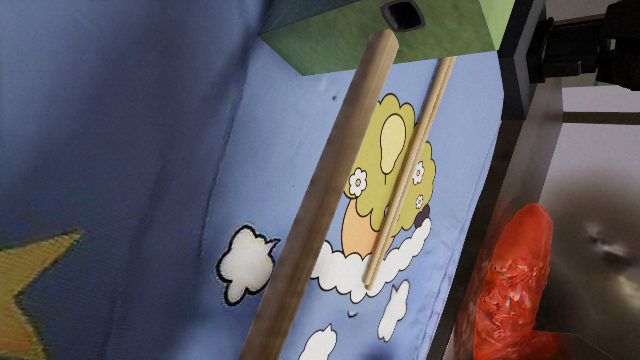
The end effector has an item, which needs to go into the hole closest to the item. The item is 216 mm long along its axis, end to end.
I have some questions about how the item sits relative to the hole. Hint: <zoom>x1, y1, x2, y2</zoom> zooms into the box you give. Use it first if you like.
<zoom>320, 0, 480, 160</zoom>
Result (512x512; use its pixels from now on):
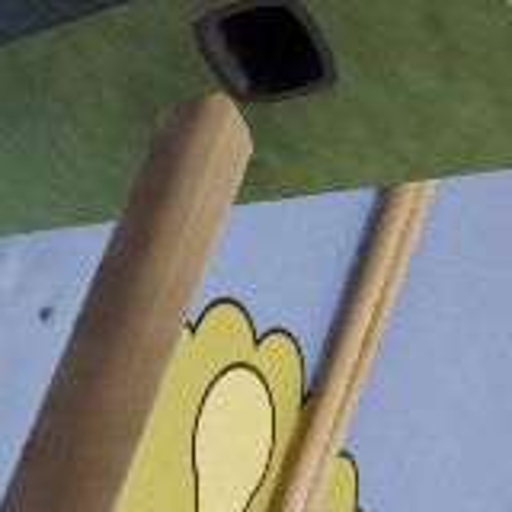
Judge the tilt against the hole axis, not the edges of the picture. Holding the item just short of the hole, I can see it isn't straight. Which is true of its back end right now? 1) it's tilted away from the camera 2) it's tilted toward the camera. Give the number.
2
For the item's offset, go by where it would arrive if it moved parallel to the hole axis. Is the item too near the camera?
Yes
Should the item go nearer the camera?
No
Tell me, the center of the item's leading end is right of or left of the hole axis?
left
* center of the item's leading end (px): (210, 121)
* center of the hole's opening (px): (264, 53)
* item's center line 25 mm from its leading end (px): (104, 389)
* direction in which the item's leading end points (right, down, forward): [0.36, -0.90, 0.25]
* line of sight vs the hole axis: 50°
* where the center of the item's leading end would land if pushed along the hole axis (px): (252, 17)
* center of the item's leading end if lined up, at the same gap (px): (223, 153)
